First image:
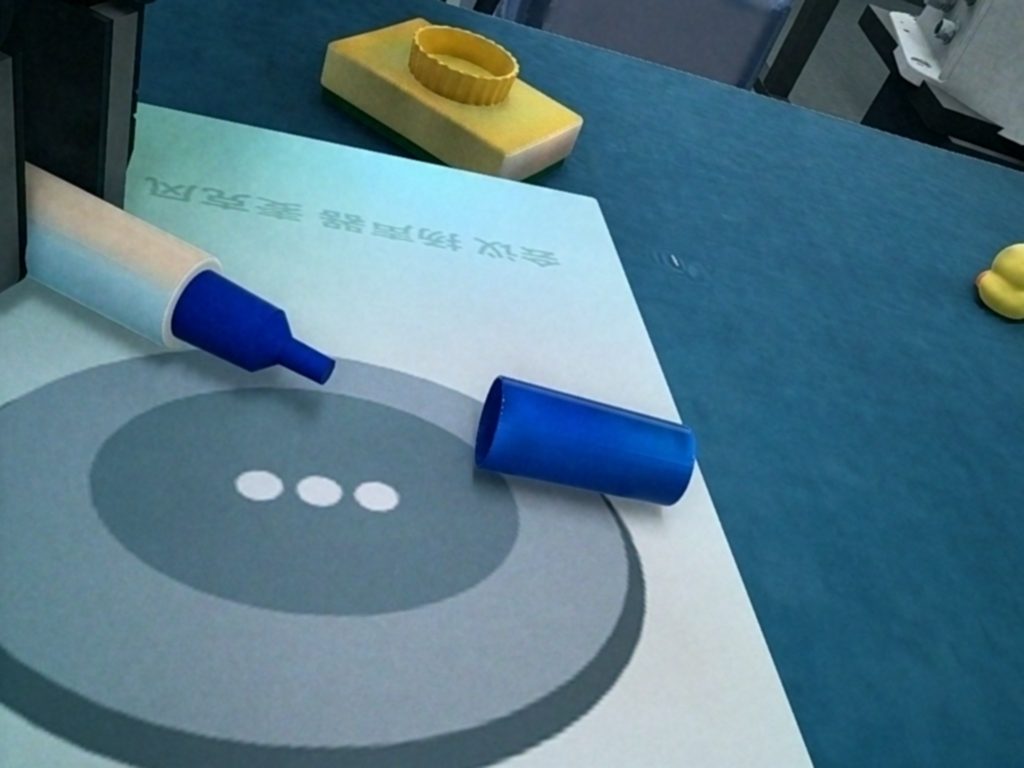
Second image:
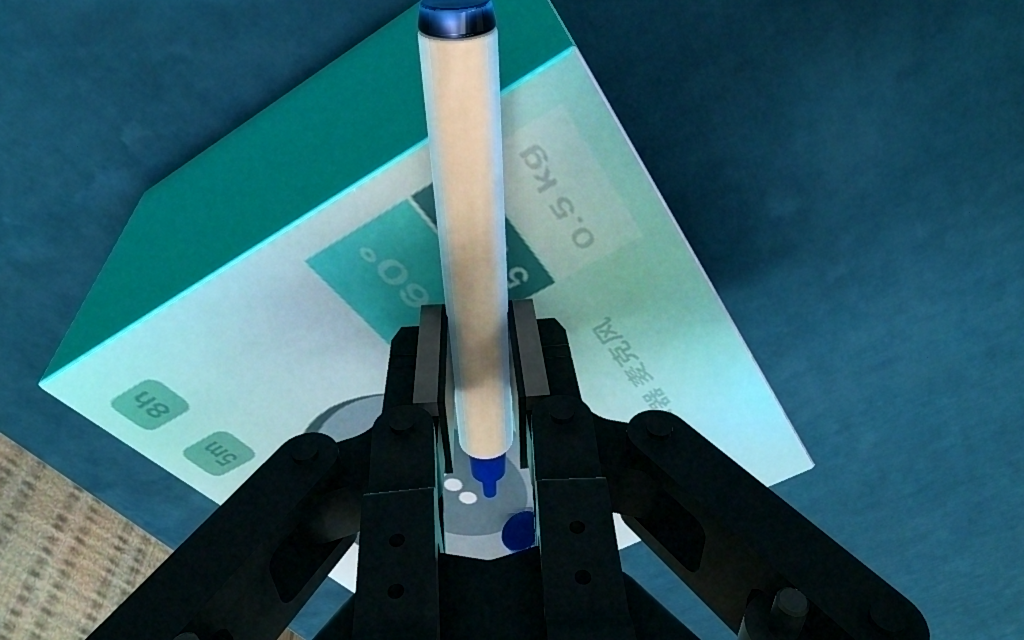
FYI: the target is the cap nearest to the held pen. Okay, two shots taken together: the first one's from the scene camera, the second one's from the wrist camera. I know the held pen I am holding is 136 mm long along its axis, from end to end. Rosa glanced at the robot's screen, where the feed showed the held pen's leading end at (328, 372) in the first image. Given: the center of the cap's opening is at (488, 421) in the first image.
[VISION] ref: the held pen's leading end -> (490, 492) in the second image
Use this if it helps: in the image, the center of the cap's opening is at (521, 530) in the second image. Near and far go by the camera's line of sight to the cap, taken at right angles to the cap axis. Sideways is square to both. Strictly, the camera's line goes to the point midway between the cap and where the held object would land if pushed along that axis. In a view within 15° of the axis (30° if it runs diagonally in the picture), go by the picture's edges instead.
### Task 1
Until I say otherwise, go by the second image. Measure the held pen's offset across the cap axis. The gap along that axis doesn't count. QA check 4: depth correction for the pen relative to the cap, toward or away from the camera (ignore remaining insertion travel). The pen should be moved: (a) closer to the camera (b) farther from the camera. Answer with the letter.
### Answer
b
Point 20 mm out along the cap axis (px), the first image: (354, 389)
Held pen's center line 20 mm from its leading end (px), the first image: (206, 310)
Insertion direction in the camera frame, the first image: [0.95, 0.23, 0.21]
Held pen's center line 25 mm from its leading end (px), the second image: (485, 432)
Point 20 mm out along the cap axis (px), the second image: (495, 494)
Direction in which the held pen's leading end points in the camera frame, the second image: [0.03, 0.80, 0.60]
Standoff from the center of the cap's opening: 24.3 mm
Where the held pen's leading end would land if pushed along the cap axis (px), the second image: (522, 536)
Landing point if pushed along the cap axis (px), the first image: (492, 411)
